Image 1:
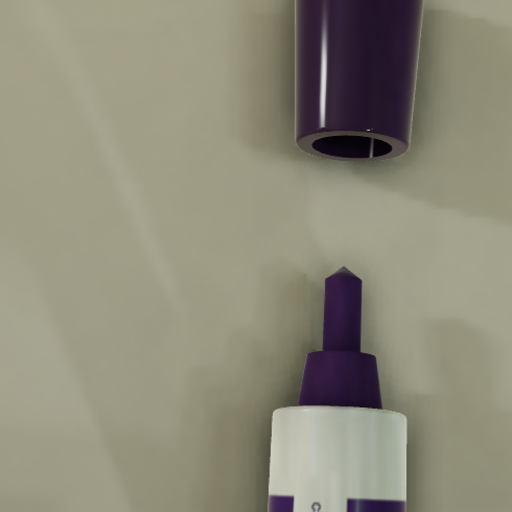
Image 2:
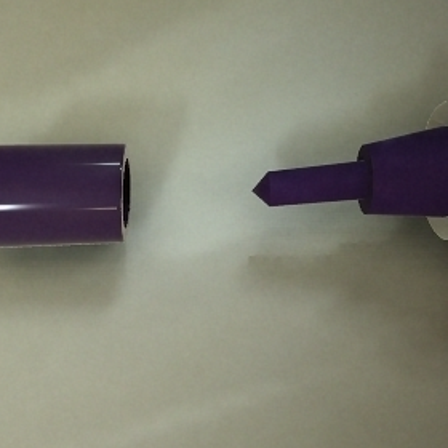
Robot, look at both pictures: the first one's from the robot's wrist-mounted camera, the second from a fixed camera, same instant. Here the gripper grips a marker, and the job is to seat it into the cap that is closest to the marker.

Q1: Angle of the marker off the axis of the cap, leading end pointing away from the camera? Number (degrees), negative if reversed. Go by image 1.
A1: 7

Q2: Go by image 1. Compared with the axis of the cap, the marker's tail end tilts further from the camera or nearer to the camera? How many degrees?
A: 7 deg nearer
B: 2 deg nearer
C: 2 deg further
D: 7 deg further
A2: A

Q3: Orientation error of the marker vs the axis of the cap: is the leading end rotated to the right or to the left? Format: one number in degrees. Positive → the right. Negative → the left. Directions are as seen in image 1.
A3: -1

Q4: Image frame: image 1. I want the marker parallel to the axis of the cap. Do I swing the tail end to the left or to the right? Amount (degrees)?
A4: Left, 1 deg
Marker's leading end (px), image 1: (343, 266)
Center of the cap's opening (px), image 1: (352, 147)
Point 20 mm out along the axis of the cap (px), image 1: (345, 291)
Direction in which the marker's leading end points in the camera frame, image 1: [0.04, -0.93, 0.35]
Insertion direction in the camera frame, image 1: [0.06, -0.97, 0.24]
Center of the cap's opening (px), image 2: (126, 193)
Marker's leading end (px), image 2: (251, 190)
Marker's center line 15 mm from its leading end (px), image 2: (396, 176)
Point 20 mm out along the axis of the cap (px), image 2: (279, 189)
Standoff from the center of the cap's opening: 16.7 mm
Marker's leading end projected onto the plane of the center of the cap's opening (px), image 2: (126, 194)
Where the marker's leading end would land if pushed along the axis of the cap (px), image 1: (349, 146)
